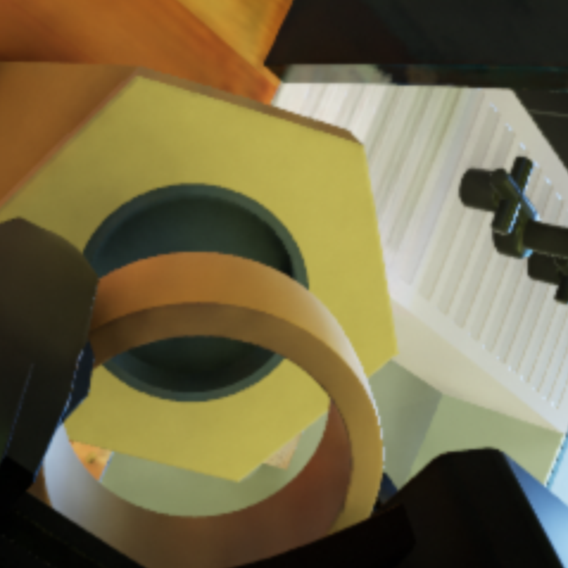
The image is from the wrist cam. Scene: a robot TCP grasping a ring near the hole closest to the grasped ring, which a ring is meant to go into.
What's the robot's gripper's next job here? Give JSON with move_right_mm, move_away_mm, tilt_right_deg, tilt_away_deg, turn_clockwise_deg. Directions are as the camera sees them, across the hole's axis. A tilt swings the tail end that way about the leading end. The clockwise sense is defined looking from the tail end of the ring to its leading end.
{"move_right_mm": 0.4, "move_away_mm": 13.4, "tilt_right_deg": 1, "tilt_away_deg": 0, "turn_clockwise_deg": 0}

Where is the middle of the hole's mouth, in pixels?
[191, 298]

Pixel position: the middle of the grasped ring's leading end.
[195, 407]

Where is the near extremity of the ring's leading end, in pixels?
[186, 249]

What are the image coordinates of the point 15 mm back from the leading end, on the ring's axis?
[197, 475]

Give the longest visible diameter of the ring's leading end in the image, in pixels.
330 px

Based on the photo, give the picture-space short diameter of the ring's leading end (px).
288 px

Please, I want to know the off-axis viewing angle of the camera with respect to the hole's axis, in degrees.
21.8°

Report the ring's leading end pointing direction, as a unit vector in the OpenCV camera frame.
[-0.03, -0.35, 0.94]

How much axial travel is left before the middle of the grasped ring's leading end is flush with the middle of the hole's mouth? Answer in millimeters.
68.8 mm

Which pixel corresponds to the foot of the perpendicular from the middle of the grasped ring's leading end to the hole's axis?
[203, 498]
